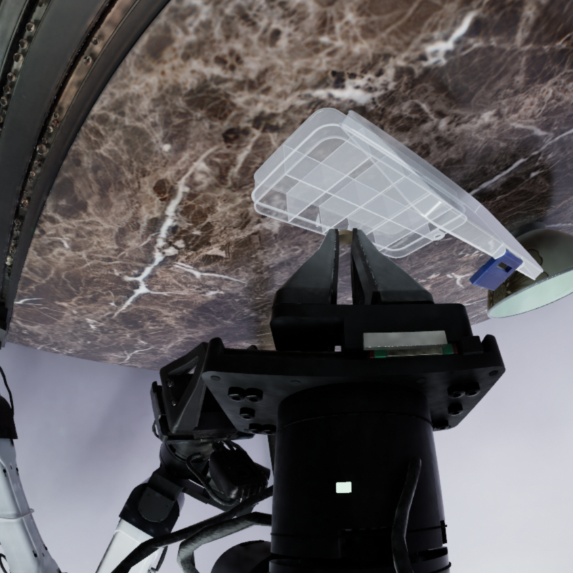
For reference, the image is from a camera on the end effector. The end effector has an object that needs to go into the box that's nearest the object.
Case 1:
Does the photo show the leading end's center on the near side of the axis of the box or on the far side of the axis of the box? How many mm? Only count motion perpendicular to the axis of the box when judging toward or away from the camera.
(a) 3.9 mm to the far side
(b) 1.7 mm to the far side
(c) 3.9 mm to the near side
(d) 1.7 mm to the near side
c
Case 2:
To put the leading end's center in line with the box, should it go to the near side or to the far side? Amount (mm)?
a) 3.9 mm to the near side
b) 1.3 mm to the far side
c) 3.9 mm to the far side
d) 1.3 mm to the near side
c
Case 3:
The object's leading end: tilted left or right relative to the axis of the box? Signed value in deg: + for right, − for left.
8.6
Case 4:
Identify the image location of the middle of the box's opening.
(356, 226)
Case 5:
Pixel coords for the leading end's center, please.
(344, 233)
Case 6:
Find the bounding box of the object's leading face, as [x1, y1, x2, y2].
[334, 227, 355, 238]
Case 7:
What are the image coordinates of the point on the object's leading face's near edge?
(343, 227)
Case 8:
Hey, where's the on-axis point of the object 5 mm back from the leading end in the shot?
(345, 240)
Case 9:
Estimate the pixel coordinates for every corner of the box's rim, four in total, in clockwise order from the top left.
(323, 233), (360, 207), (388, 220), (352, 243)
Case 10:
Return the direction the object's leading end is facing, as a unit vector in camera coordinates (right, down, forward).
[-0.01, -0.88, 0.48]
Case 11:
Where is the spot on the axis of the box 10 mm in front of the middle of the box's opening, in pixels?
(359, 241)
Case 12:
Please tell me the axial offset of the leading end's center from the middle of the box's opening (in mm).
4.8 mm
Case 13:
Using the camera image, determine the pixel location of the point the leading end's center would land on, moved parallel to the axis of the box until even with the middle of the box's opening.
(343, 226)
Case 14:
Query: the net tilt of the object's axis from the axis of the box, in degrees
8.7°
